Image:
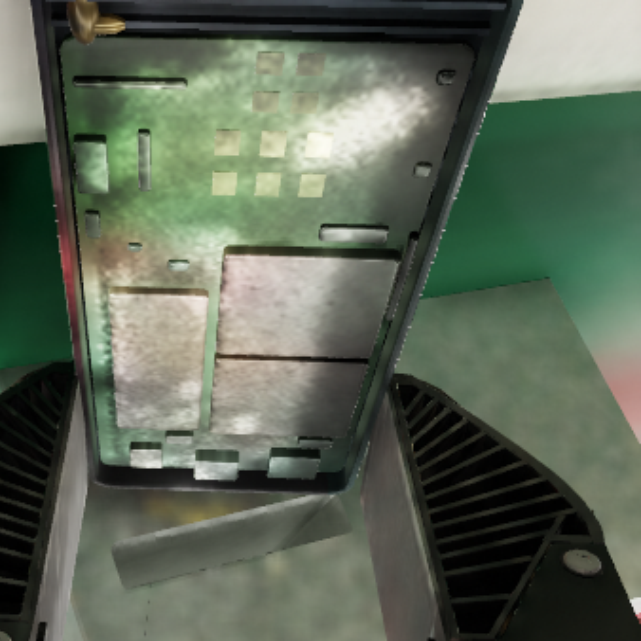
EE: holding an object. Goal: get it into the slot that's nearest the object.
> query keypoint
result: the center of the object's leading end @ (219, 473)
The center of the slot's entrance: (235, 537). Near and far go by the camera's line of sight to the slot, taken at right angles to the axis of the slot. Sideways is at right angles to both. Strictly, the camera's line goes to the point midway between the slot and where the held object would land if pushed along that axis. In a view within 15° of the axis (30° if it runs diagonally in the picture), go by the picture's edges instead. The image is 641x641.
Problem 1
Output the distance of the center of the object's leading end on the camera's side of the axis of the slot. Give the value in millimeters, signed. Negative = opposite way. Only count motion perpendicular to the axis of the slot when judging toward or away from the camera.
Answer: -3.1

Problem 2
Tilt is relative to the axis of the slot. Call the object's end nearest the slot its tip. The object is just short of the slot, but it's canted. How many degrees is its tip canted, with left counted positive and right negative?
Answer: -13°

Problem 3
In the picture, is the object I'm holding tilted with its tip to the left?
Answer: No

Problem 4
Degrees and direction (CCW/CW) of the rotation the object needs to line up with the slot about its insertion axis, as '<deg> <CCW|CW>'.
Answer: 22 CCW

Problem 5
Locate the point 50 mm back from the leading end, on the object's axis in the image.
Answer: (233, 318)

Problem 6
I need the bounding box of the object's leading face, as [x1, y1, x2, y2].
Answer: [97, 451, 342, 496]

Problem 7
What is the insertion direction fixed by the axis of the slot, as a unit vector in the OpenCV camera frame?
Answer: [-0.26, 0.42, 0.87]

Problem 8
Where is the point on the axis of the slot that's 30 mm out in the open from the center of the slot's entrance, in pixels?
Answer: (291, 471)

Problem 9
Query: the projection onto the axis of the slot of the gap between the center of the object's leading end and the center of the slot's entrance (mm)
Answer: 10.3 mm

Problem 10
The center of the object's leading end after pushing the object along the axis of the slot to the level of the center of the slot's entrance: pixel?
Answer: (203, 495)

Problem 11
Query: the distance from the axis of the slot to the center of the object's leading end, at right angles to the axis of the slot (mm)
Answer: 10.4 mm
